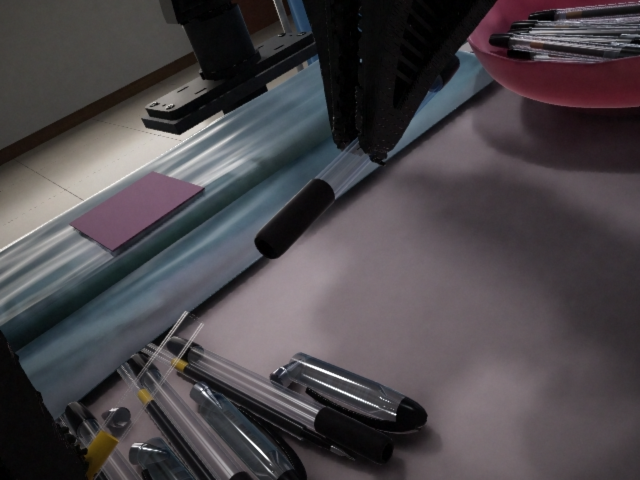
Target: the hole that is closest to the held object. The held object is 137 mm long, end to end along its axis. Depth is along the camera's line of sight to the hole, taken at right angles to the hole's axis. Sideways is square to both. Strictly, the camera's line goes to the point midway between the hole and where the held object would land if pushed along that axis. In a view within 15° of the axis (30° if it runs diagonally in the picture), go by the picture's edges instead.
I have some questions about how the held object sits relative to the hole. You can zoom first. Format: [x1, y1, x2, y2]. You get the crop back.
[50, 160, 310, 420]
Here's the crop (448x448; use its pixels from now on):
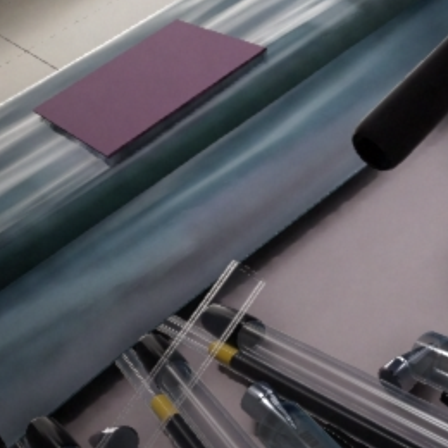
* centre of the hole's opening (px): (371, 151)
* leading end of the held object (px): (249, 271)
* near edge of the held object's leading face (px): (251, 269)
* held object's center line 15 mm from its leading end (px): (182, 365)
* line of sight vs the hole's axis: 61°
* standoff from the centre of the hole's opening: 28.9 mm
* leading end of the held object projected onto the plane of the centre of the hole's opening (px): (370, 138)
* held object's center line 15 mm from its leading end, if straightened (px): (173, 355)
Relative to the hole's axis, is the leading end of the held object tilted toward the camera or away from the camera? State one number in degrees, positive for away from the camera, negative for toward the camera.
-10
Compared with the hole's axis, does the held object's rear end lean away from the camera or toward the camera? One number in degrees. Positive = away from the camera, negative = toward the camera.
+10
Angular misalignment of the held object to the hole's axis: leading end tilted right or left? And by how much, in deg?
left, 7°
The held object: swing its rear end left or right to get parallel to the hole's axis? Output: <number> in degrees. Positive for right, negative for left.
-7
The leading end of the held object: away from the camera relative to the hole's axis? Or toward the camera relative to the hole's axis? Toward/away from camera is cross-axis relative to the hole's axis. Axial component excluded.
toward
